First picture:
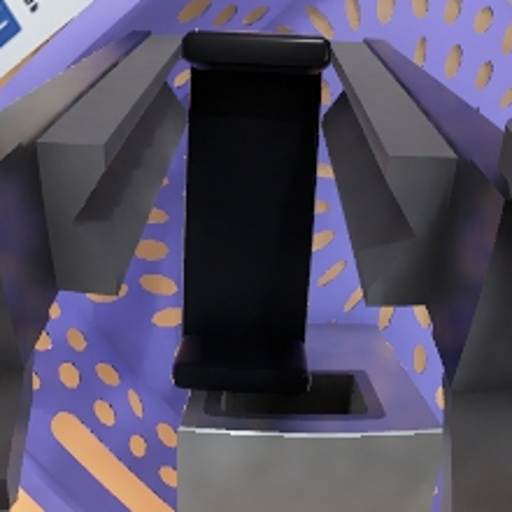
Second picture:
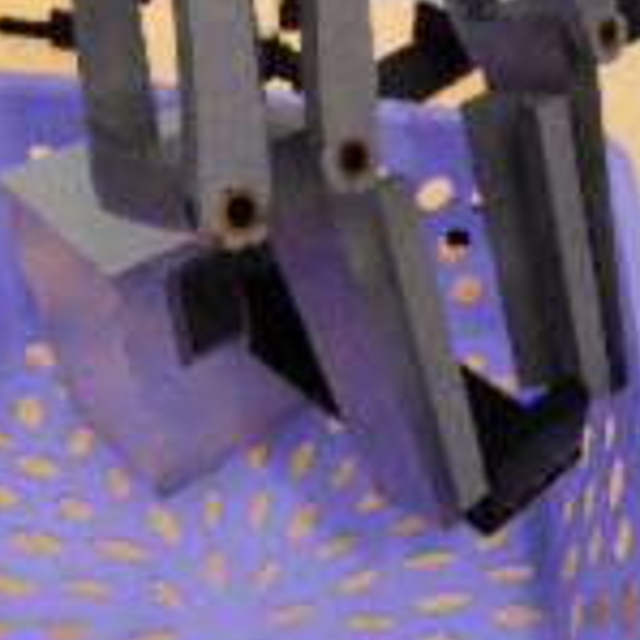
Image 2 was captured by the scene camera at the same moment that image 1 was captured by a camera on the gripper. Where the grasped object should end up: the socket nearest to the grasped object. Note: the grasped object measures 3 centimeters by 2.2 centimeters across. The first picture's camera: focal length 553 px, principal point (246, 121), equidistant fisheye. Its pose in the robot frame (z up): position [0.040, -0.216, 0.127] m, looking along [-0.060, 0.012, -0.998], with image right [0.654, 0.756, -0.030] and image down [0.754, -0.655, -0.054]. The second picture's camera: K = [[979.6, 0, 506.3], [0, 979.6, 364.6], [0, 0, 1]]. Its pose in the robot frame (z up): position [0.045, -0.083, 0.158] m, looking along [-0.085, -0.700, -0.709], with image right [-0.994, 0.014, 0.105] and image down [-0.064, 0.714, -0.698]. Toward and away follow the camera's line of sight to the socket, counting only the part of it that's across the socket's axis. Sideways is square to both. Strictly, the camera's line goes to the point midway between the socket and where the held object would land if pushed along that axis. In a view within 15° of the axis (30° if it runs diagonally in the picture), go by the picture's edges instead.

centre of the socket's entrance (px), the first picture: (292, 392)
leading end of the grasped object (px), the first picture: (241, 373)
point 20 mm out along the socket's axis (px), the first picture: (298, 308)
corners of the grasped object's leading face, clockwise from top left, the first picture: (183, 349), (302, 355), (309, 398), (170, 391)
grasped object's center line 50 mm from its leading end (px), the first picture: (252, 159)
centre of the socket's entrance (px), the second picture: (245, 286)
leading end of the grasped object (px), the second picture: (293, 289)
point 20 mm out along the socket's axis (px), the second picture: (304, 334)
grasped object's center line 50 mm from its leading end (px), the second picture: (447, 397)
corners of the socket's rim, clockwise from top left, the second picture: (178, 276), (298, 217), (303, 294), (192, 355)
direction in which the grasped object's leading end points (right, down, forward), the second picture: [-0.73, -0.48, 0.48]
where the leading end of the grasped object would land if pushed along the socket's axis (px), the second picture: (289, 286)
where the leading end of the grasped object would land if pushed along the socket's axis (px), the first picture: (241, 378)

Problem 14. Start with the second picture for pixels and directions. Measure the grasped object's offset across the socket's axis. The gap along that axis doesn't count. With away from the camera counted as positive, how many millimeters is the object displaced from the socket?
11.8 mm

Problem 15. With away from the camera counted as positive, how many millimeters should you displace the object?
-11.8 mm

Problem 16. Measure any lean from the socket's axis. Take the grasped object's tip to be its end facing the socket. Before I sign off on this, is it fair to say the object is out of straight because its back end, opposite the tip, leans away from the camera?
No

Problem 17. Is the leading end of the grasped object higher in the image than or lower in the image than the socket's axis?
higher

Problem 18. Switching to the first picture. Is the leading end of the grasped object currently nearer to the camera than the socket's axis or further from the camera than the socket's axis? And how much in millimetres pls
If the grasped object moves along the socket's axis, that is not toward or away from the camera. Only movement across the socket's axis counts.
further, 6.2 mm

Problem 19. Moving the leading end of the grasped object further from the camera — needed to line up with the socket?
no
